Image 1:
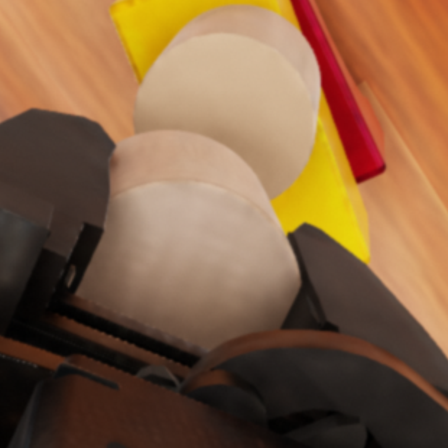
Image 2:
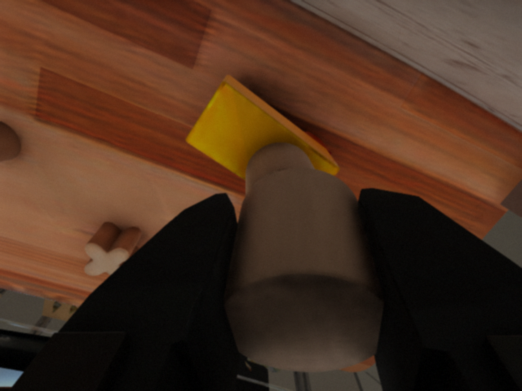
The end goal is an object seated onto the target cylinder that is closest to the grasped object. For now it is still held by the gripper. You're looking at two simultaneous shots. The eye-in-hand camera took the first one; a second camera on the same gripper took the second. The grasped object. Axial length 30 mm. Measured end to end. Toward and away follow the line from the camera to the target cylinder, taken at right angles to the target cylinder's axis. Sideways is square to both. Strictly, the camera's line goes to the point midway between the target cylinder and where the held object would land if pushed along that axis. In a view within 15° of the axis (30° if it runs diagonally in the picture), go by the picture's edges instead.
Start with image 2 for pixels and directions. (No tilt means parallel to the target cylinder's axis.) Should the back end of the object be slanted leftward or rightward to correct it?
It should be slanted rightward.
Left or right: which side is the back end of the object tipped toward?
Left
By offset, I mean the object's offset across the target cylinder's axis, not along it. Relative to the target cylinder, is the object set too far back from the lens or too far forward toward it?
Too far forward toward the lens, 10.5 mm.
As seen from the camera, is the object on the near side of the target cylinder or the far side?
near
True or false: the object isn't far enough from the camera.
True
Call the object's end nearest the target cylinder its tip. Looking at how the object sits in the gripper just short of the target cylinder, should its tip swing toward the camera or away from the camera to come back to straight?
Its tip should swing 6° away from the camera.
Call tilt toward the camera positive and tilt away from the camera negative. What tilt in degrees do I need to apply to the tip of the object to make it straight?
-6°
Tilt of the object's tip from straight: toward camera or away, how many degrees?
Toward, 6°
